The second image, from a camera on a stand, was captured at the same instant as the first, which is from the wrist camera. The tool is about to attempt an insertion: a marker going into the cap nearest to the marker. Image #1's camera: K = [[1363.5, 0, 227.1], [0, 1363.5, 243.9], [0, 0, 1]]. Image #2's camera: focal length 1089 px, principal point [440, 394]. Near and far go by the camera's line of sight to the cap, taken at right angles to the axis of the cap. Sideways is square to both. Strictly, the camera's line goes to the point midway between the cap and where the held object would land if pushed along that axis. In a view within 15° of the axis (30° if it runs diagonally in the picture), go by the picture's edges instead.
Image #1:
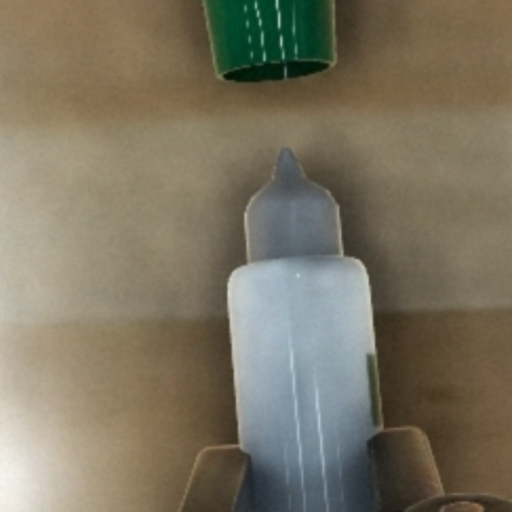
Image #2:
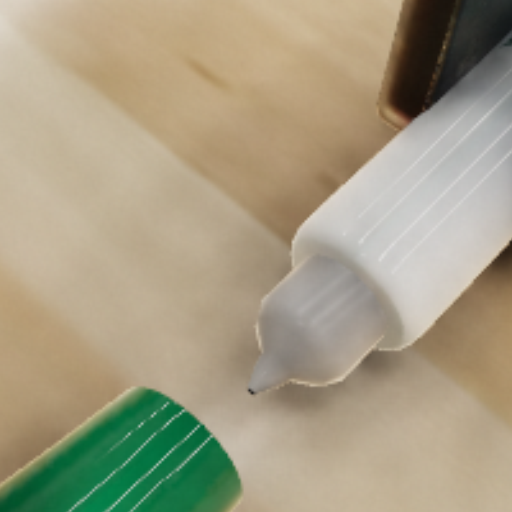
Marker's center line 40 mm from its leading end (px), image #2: [483, 160]
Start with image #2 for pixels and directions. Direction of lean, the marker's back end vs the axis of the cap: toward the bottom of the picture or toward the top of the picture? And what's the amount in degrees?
Up, 2°
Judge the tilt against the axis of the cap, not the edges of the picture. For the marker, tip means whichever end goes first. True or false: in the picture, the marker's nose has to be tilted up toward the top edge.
True
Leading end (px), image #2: [250, 391]
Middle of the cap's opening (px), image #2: [185, 445]
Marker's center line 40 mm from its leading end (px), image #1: [313, 467]
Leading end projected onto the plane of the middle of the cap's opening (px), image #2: [184, 453]
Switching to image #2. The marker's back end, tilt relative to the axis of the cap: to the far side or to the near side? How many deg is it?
Near side, 6°
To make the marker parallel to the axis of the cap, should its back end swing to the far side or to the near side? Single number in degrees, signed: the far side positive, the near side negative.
6
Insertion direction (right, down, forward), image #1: [-0.10, -0.99, 0.04]
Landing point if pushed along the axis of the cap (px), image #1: [278, 73]
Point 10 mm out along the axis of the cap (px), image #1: [284, 150]
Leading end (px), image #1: [285, 148]
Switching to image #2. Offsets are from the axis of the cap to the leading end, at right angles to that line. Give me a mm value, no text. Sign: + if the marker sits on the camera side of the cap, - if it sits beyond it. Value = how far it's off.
-1.7
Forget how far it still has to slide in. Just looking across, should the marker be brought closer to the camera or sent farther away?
closer
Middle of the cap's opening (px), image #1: [276, 71]
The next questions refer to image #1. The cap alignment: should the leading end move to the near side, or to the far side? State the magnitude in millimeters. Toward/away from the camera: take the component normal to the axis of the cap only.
Near side, 1.7 mm
